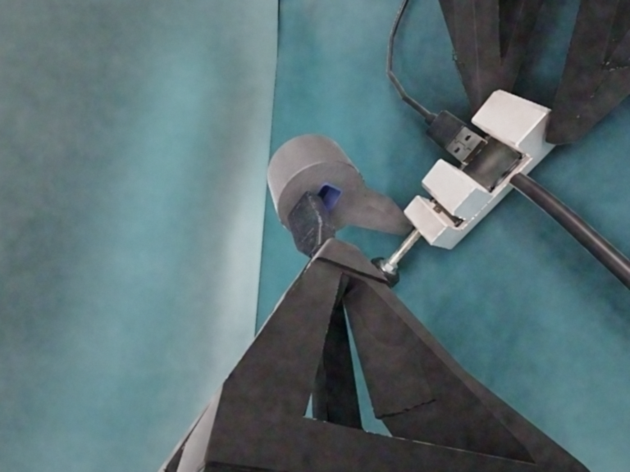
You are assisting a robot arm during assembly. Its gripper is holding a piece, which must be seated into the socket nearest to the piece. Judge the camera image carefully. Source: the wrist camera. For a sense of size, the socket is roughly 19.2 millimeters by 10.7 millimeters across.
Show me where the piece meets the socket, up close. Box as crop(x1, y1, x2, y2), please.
crop(240, 130, 380, 270)
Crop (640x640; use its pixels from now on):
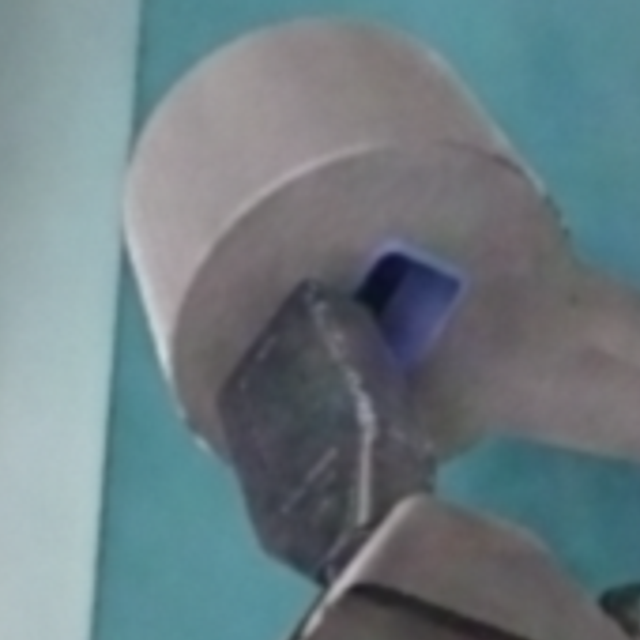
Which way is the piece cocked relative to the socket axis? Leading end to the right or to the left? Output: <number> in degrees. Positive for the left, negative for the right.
-1
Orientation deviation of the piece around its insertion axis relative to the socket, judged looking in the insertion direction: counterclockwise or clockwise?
clockwise
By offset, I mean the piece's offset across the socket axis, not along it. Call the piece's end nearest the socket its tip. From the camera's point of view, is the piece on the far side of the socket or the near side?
The near side
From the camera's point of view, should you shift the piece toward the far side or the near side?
The far side
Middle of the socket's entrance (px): x=379, y=337
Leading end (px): x=290, y=353
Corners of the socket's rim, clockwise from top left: x=383, y=247, x=468, y=279, x=375, y=417, x=293, y=394
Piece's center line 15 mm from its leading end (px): x=326, y=446
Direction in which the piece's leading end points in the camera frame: [-0.26, -0.66, 0.71]
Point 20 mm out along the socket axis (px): x=442, y=462
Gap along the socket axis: 1.5 mm
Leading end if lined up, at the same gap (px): x=383, y=346
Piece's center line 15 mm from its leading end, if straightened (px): x=329, y=448
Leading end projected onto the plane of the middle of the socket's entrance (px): x=286, y=344
